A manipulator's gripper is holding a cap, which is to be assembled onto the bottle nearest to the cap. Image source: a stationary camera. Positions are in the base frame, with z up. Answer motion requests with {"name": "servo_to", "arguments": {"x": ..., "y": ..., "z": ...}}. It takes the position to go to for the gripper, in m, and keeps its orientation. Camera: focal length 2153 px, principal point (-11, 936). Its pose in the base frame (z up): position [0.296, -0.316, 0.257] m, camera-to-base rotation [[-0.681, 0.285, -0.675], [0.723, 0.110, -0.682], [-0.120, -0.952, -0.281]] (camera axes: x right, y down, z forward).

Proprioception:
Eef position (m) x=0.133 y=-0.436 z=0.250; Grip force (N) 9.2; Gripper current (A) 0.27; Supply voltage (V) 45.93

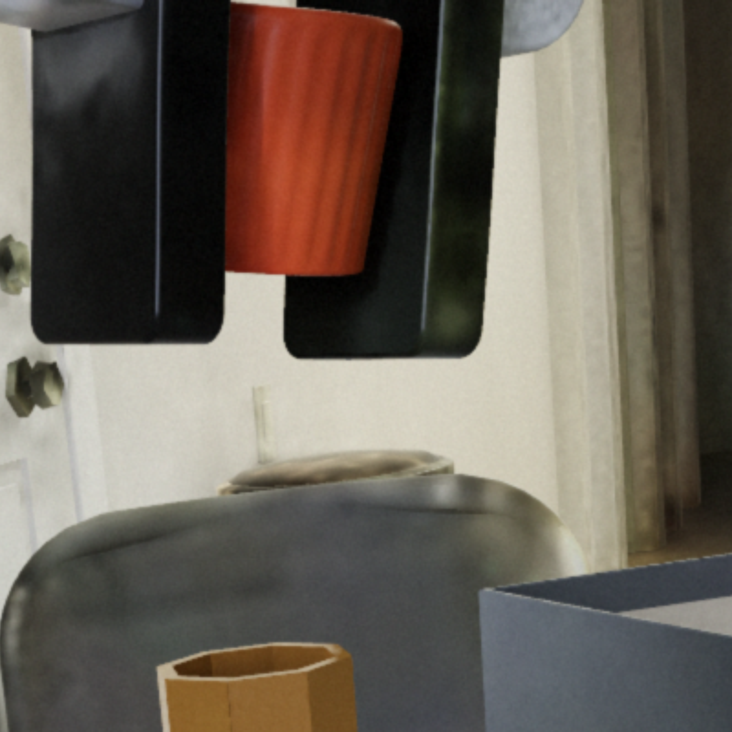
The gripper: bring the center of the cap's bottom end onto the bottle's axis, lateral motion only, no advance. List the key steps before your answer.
Now at x=0.133 y=-0.436 z=0.250
Move by x=0.003 y=0.000 z=0.000
x: 0.133 + 0.003 = 0.136
y: -0.436 + 0.000 = -0.436
z: 0.250 + 0.000 = 0.250
So: {"name": "servo_to", "arguments": {"x": 0.136, "y": -0.436, "z": 0.250}}
